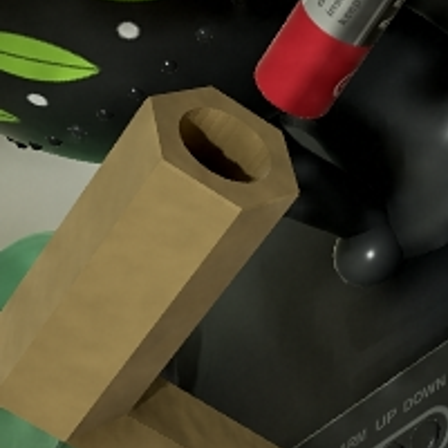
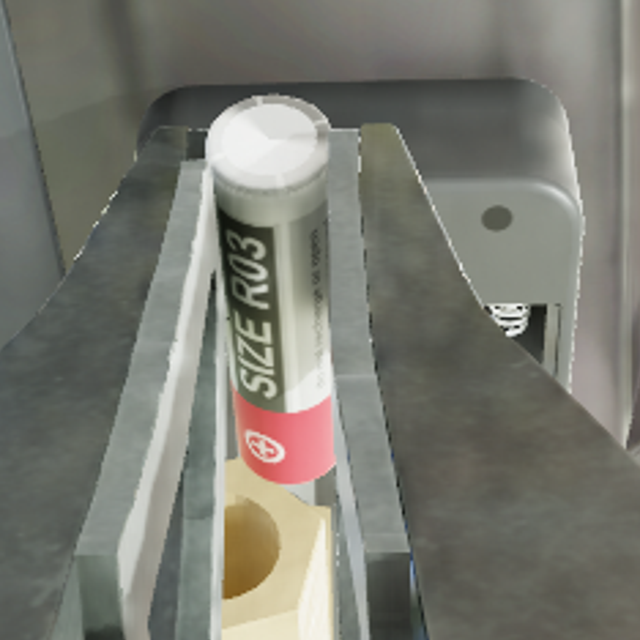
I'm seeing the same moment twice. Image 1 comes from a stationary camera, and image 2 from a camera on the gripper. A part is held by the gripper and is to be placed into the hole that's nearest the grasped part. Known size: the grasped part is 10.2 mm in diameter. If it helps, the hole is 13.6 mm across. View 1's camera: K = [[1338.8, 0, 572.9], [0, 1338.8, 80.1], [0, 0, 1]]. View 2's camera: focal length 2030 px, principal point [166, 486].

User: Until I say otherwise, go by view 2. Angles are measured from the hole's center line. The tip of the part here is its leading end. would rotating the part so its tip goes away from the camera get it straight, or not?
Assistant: no
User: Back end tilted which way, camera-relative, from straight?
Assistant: Toward the camera.
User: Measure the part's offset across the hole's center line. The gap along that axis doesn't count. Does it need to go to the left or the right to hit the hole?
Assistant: left
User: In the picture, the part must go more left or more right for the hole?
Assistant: More left
